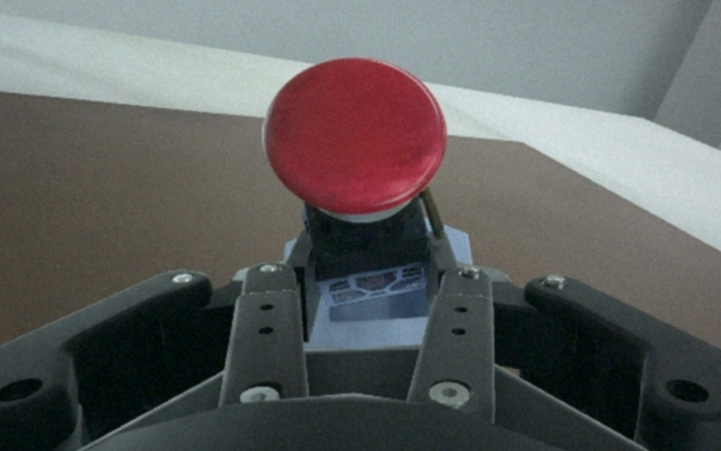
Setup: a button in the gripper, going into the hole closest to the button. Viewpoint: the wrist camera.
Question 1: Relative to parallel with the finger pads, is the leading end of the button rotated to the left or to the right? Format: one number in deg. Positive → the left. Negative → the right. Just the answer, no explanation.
-2
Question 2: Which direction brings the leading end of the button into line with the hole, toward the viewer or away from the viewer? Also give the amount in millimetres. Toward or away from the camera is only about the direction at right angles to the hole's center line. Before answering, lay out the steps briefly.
Leading end at (371, 269), hole at (377, 283)
Gap along the axis ≈ 15.1 mm
Pushed straight in, it lands at (374, 291)
Its miss has a component of 7.6 px toward the viewer
Scale that way ≈ 2.32 px/mm
Offset = 7.6 / 2.32 = 3.3 mm
Answer: Away, 3.3 mm
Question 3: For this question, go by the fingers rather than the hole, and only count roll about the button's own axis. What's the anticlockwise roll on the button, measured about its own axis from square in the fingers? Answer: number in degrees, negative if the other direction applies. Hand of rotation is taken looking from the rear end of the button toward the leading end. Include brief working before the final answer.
Across its leading end, its midline runs from (320, 279) to (420, 259)
Square in the fingers, that would run from (320, 270) to (422, 267)
So it's rolled about 10° anticlockwise
Answer: 10
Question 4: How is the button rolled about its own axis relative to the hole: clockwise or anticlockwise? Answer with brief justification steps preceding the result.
Across its leading end, its midline runs from (320, 279) to (420, 259)
Matched to the hole, that would run from (320, 271) to (422, 266)
So it's rolled about 9° anticlockwise
Answer: Anticlockwise
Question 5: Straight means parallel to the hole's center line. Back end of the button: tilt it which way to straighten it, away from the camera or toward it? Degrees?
Away from the camera, 10°
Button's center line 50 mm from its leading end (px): (359, 193)
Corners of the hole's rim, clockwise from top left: (323, 253), (430, 247), (437, 316), (320, 323)
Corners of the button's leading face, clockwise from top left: (316, 250), (414, 231), (428, 288), (325, 309)
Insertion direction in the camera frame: [0.03, 0.57, 0.82]
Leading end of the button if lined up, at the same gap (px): (375, 260)
